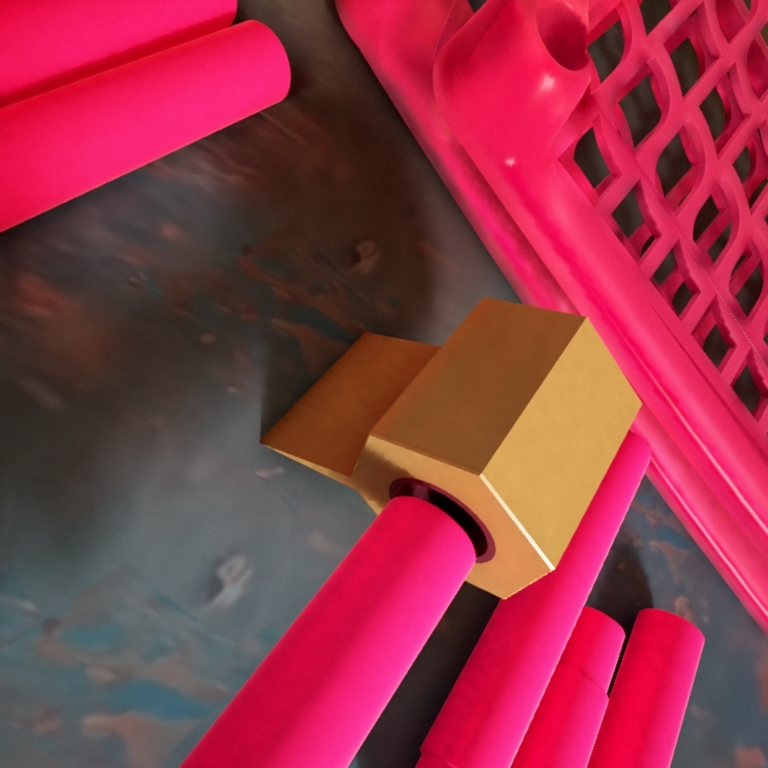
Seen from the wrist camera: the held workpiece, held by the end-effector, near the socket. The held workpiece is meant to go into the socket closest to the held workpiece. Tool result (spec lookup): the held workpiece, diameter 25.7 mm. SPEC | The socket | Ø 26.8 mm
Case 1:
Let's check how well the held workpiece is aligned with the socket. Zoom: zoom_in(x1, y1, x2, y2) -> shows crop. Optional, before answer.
zoom_in(170, 338, 600, 768)
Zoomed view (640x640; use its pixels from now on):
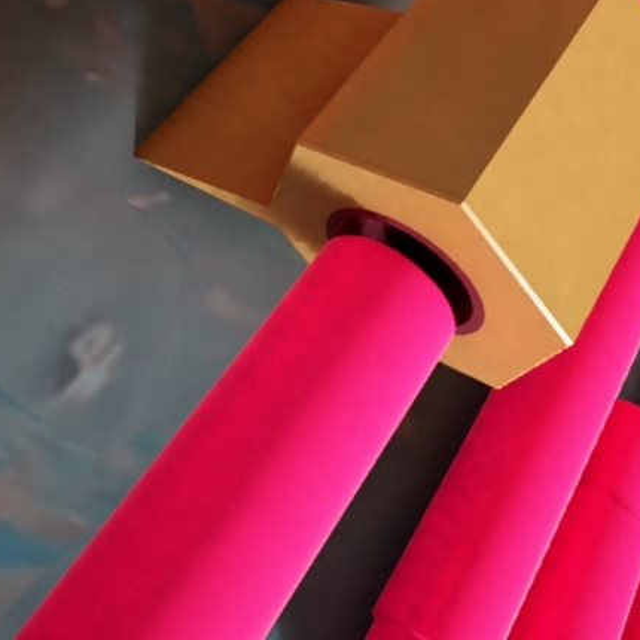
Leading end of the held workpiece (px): (387, 290)
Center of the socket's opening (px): (402, 273)
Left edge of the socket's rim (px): (337, 226)
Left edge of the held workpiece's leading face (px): (325, 244)
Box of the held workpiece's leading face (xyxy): [323, 233, 456, 345]
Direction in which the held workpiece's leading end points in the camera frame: [0.56, -0.59, 0.58]
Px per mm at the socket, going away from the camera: 2.5
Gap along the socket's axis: 4.5 mm
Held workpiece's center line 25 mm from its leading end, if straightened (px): (302, 415)
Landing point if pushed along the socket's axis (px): (401, 270)
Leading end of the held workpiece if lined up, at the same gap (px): (388, 293)
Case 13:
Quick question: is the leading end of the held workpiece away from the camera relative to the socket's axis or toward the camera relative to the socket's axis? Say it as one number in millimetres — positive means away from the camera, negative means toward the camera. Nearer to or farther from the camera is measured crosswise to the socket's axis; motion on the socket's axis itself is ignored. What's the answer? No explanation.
-0.6
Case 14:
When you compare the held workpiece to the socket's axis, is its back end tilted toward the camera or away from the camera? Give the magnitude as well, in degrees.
4° toward
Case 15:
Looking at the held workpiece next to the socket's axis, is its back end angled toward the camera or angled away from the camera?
Toward
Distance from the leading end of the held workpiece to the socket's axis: 0.7 mm
